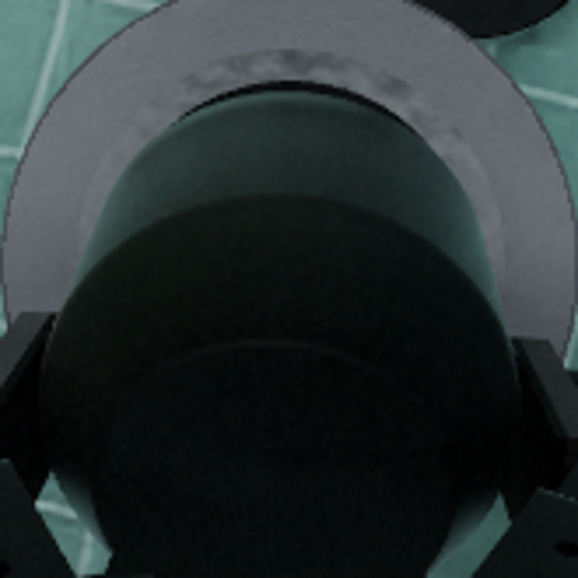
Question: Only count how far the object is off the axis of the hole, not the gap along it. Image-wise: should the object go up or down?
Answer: Up
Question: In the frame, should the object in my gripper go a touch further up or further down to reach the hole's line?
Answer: up
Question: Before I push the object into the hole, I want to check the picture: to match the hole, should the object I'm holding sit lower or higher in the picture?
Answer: higher
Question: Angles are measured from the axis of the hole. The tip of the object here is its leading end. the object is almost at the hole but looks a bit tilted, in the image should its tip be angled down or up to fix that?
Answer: its tip should be angled down.
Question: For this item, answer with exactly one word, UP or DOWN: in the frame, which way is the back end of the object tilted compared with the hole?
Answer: DOWN
